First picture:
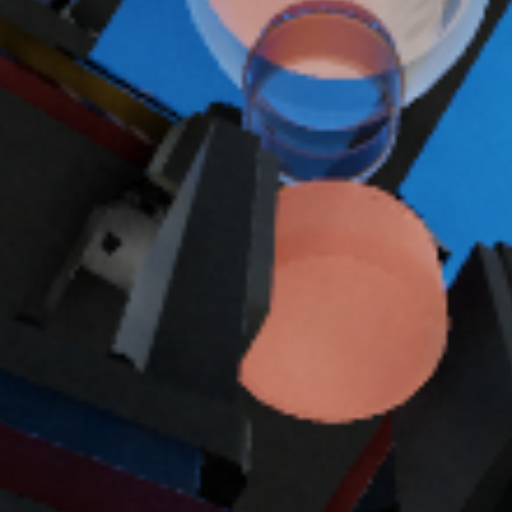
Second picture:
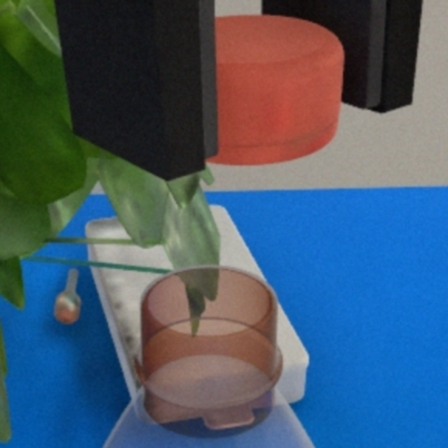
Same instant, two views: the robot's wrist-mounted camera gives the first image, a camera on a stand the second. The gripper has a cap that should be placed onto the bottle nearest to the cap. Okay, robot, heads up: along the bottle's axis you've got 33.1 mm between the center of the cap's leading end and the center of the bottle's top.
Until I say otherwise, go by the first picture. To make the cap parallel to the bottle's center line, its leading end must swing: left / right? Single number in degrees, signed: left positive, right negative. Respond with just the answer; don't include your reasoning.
-1
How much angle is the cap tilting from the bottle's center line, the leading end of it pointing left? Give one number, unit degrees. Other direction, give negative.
+1
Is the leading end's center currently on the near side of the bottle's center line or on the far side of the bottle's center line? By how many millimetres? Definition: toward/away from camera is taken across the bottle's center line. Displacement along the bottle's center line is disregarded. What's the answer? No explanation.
far side, 4.6 mm
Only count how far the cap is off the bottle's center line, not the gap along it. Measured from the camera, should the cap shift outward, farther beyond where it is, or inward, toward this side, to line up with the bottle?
Inward
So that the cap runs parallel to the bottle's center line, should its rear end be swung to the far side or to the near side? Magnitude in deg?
far side, 2 degrees
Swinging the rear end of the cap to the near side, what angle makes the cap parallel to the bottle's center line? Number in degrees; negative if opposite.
-2
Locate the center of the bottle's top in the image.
(319, 123)
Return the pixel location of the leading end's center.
(331, 270)
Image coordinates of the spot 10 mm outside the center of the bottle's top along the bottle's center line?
(316, 154)
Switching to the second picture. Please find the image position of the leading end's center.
(245, 129)
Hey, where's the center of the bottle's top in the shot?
(208, 300)
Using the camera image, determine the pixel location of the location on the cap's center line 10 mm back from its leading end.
(246, 69)
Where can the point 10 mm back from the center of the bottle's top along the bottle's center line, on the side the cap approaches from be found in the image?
(209, 253)
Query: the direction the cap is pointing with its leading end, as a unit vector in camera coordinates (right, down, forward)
[0.05, 0.82, 0.57]
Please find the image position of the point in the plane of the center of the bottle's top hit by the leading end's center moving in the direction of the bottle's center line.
(240, 298)
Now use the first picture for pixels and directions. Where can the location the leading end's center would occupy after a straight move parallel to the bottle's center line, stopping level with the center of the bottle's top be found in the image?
(339, 149)
